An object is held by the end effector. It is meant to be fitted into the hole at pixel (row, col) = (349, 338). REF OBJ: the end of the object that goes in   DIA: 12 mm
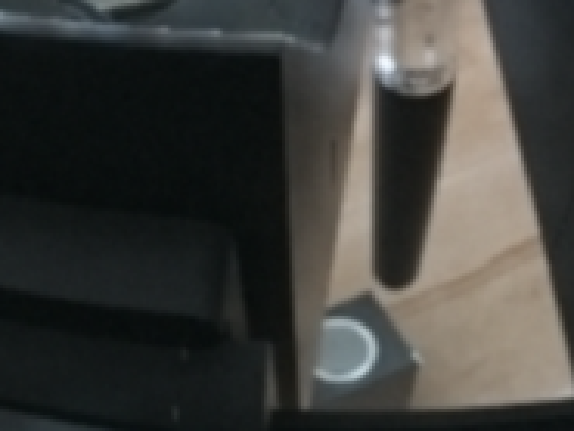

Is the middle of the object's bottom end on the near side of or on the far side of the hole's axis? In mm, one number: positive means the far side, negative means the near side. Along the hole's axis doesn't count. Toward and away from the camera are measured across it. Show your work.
Lower end at (394, 279), hole at (338, 349)
Gap along the axis ≈ 12.9 mm
Pushed straight in, it lands at (391, 304)
Its miss has a component of 49.1 px to the far side
Scale that way ≈ 3.59 px/mm
Offset = 49.1 / 3.59 = 13.7 mm
Answer: 13.7
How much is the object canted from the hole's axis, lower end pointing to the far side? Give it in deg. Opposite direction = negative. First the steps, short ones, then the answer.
If it were straight, the object would be seen about 29° from end-on
It's seen about 28° from end-on
Its upper end leans 29 - 28 = 1° to the near side, so its lower end points to the far side
Answer: 1
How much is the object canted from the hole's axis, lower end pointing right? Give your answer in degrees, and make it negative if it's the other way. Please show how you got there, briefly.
Lower end at (394, 279)
50 mm back along its center line: (408, 152)
If it were straight, that would be at (411, 150)
The difference has a component of 3.1 px left
At about 5.55 px/mm, that's 3.1 / 5.55 = 0.6 mm
Its upper end leans asin(0.6 / 50) = 1° that way, so its lower end points right
Answer: 1
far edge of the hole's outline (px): (341, 324)
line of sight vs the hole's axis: 24°
